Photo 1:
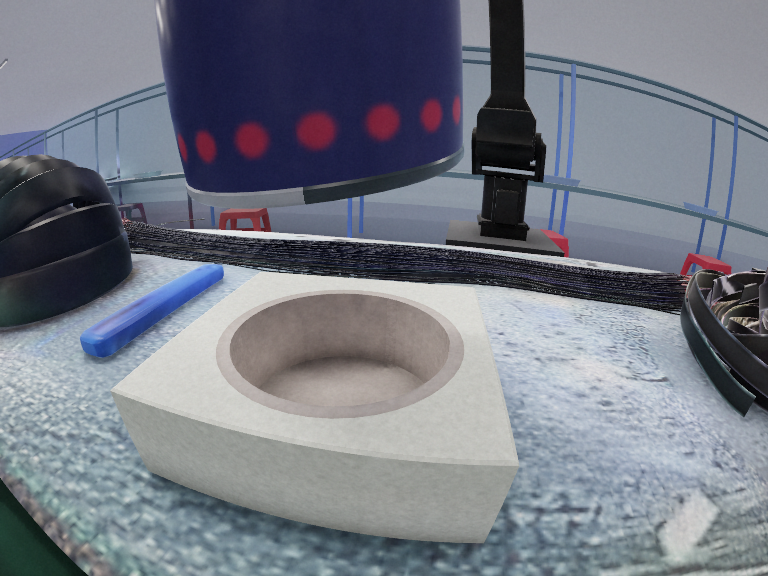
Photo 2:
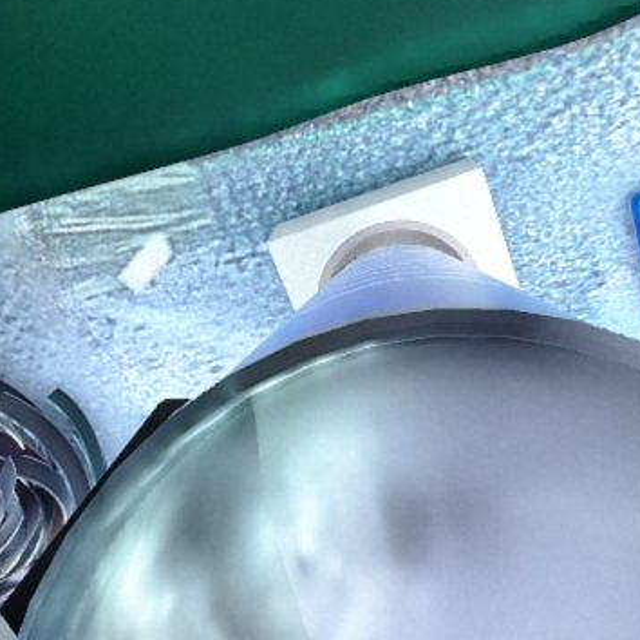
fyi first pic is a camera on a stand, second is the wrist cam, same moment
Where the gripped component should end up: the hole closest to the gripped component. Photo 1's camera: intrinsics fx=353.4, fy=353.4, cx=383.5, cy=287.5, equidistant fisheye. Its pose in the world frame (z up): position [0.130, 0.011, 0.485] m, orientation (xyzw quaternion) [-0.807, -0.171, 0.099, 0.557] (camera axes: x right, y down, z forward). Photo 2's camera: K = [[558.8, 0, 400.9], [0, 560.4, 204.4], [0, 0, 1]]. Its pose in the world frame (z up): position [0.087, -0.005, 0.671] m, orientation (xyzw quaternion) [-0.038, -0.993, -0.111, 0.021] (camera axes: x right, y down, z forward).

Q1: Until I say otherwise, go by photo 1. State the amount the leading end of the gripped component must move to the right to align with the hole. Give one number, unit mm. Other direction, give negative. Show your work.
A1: Leading end at (324, 156), hole at (339, 334)
Gap along the axis ≈ 52.8 mm
Pushed straight in, it lands at (327, 347)
Its miss has a component of 12.2 px to the left
Scale that way ≈ 3.34 px/mm
Offset = 12.2 / 3.34 = 3.7 mm
So: 3.7

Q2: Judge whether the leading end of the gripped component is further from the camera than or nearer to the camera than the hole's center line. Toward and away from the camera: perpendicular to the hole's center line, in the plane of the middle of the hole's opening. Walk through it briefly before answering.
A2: Photo 1: leading end at (324, 156), hole at (339, 334)
Photo 2: leading end at (404, 336), hole at (401, 301)
Let g be the gap along the axis, d the offset away from photo 1's camera, and s the offset to the right in photo 1
s ≈ -3.7 mm
In photo 1 it looks 42.7 mm out along the axis: 0.88 g + 0.48 d + 0.01 s = 42.7
In photo 2 it looks 12.6 mm out along the axis: 0.38 g + 0.81 d + 0.44 s = 12.6
Solving: g = 52.4 mm, d = -7.0 mm
So: Nearer

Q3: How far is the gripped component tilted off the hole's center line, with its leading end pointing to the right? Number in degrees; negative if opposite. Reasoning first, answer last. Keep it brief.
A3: Leading end at (324, 156)
30 mm back along its center line: (310, 35)
If it were straight, that would be at (327, 40)
The difference has a component of 16.0 px to the left
At about 4.26 px/mm, that's 16.0 / 4.26 = 3.8 mm
Its tail end leans asin(3.8 / 30) = 7° that way, so its leading end points to the right
So: 7

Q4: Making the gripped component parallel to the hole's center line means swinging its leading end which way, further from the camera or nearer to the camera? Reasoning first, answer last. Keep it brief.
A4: If it were straight, the gripped component would be seen about 90° from end-on
It's seen about 77° from end-on
Its tail end leans 90 - 77 = 13° nearer to the camera, so its leading end points further from the camera
So: Nearer
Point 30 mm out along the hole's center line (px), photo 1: (337, 239)
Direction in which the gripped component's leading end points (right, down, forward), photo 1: [0.06, 0.82, 0.57]
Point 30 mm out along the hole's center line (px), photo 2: (404, 330)
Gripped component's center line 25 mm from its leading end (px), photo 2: (407, 352)
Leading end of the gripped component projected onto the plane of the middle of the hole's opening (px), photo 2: (398, 284)

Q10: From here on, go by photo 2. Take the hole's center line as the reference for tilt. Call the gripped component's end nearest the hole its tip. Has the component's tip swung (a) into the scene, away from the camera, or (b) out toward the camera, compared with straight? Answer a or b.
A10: a

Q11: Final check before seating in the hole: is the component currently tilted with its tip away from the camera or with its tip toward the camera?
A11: It is tilted with its tip 15° away from the camera.
